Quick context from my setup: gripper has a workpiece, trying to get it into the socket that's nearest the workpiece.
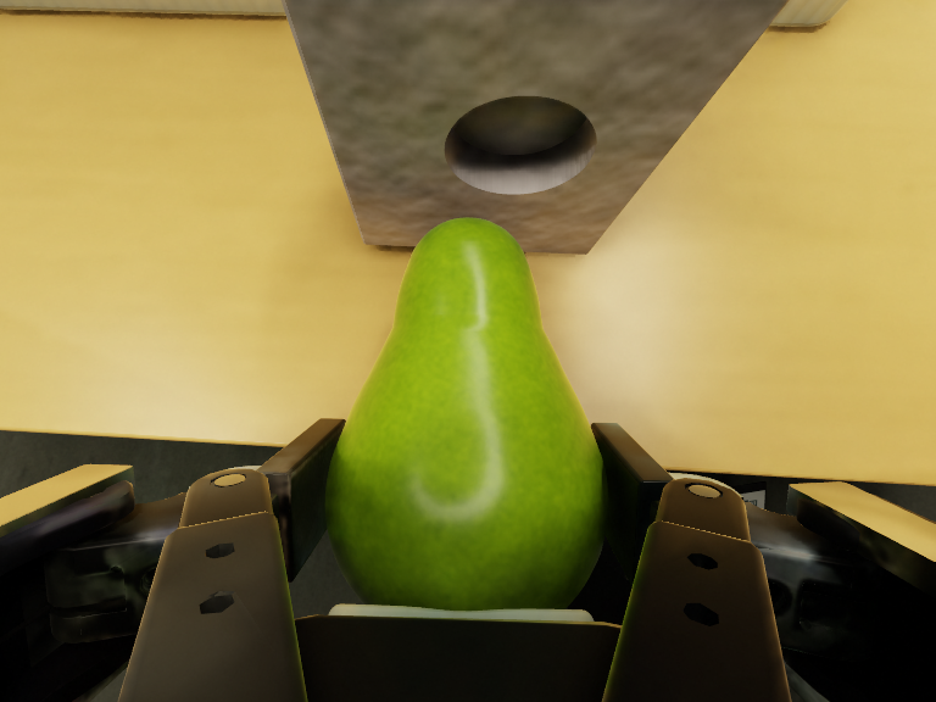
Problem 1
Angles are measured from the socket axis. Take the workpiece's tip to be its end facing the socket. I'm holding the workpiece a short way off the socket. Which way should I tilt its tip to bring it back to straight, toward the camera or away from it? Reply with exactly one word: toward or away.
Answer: away
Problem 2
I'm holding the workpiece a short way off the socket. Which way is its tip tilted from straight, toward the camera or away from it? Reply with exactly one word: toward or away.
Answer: toward
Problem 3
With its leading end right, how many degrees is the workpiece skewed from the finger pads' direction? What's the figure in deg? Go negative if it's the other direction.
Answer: -1
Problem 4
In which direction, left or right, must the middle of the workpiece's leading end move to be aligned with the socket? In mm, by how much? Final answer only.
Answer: Right, 12 mm
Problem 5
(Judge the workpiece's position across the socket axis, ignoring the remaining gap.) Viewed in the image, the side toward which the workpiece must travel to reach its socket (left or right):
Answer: Right
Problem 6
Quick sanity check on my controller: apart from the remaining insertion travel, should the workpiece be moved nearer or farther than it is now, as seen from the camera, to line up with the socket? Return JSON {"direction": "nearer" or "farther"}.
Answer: {"direction": "nearer"}
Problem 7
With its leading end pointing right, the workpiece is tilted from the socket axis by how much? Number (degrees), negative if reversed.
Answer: 0
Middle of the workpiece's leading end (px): (468, 222)
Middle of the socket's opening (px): (518, 153)
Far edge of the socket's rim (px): (515, 194)
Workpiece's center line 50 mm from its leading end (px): (467, 420)
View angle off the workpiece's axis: 72 deg
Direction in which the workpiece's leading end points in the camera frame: [0.00, -1.00, 0.03]
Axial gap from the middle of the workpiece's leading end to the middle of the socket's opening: 13 mm
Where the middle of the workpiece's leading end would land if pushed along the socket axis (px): (469, 177)
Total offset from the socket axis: 16 mm
